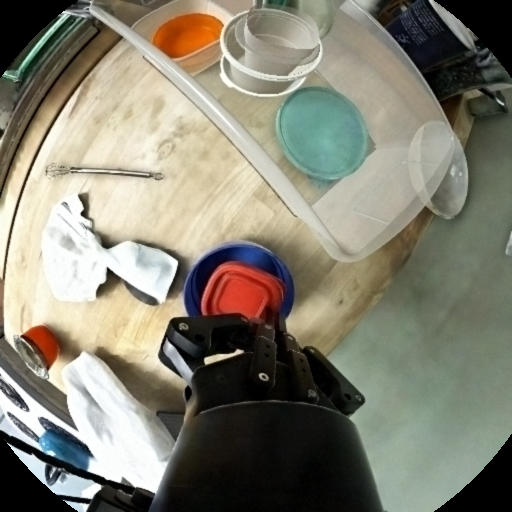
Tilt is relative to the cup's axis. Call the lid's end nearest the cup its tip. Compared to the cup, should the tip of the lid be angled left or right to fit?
Left.
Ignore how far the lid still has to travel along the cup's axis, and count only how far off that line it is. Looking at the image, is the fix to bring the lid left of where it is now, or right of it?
The fix is to bring it left.
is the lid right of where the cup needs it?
yes
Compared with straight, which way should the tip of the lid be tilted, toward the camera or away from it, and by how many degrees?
Toward the camera, 6°
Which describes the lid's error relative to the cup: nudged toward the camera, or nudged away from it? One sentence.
It's nudged toward the camera.
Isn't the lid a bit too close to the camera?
Yes
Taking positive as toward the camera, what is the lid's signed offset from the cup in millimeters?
+3.7 mm
